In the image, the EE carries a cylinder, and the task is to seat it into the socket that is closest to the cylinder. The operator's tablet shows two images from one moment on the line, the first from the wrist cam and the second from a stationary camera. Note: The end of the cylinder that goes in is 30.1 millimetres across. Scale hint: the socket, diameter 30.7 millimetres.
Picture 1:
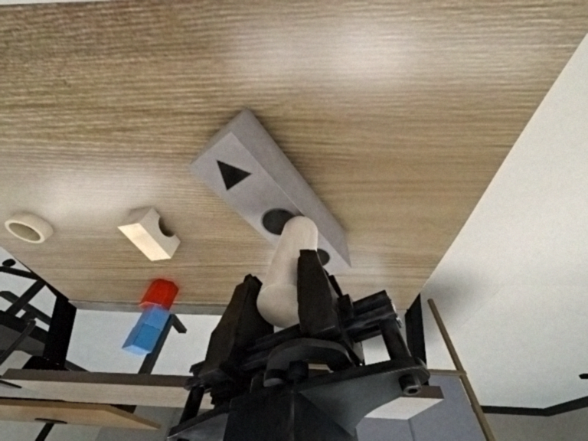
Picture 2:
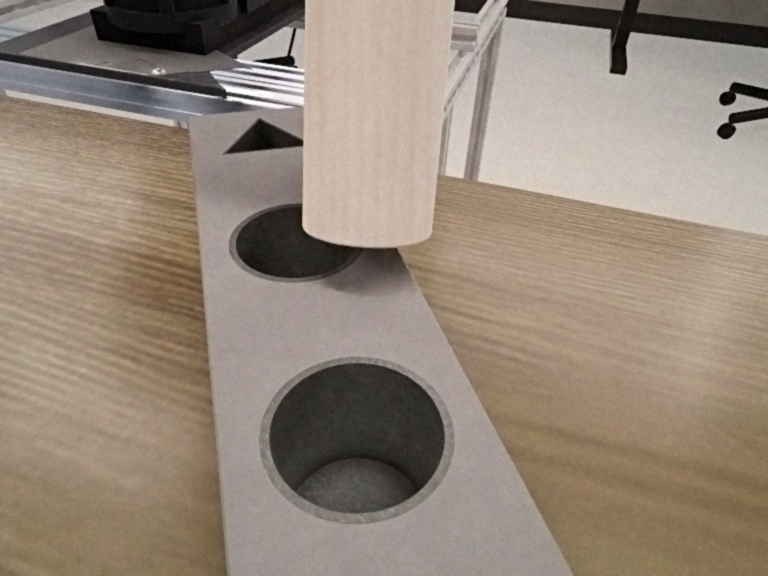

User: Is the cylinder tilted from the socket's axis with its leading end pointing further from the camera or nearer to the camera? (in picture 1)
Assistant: Further
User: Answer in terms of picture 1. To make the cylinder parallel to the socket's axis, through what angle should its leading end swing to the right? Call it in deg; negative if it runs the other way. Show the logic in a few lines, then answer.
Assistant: Leading end at [300, 231]
50 mm back along its center line: [293, 263]
If it were straight, that would be at [299, 281]
The difference has a component of 7.5 px to the left
At about 1.45 px/mm, that's 7.5 / 1.45 = 5.2 mm
Its rear end leans asin(5.2 / 50) = 6° that way, so its leading end points to the right
=> -6
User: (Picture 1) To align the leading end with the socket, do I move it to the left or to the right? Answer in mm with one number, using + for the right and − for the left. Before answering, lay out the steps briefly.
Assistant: Leading end at [300, 231], socket at [279, 222]
Gap along the axis ≈ 8.7 mm
Pushed straight in, it lands at [300, 225]
Its miss has a component of 21.5 px to the right
Scale that way ≈ 1.11 px/mm
Offset = 21.5 / 1.11 = 19.4 mm
=> -19.4
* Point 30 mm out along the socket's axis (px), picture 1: [276, 248]
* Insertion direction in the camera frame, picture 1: [0.04, -0.66, 0.75]
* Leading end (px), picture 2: [367, 230]
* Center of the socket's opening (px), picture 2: [297, 239]
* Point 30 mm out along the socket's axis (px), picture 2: [288, 126]
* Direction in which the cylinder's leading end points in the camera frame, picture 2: [-0.06, 0.93, 0.35]
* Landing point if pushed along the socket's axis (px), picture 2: [366, 260]
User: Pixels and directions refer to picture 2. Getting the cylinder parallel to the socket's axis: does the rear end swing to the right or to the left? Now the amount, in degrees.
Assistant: 4 degrees left
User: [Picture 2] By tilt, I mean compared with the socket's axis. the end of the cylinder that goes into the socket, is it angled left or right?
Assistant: left
